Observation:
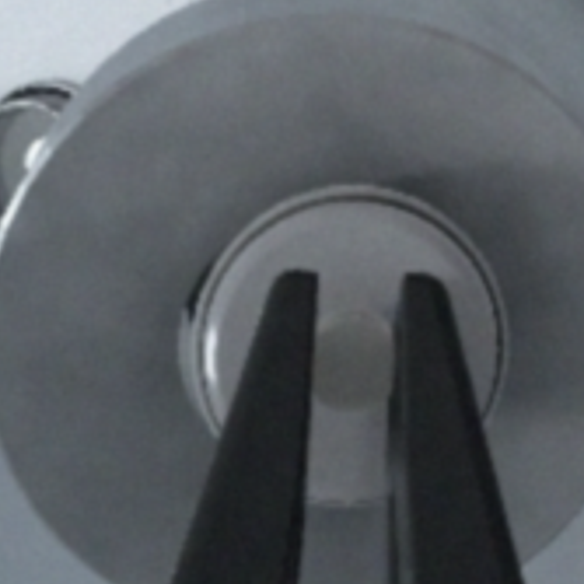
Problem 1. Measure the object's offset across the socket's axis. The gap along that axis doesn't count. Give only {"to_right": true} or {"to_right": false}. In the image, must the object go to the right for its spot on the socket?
{"to_right": false}

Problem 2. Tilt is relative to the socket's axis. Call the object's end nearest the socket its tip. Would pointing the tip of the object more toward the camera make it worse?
No

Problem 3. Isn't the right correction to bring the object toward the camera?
No
